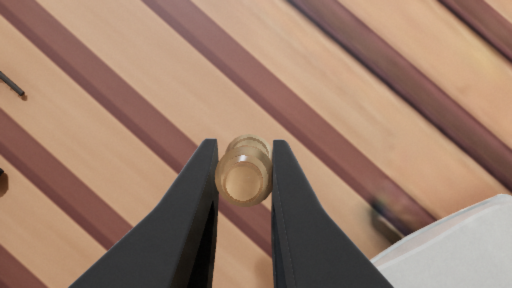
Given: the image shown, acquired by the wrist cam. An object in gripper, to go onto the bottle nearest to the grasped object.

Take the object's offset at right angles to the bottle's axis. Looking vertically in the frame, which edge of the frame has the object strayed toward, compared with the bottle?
The bottom edge
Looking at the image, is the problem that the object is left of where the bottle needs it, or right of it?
It's left of it.
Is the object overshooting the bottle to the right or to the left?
left
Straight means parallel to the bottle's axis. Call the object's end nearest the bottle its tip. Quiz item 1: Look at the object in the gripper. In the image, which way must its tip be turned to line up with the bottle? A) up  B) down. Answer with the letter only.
B
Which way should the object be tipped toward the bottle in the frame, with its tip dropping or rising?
dropping
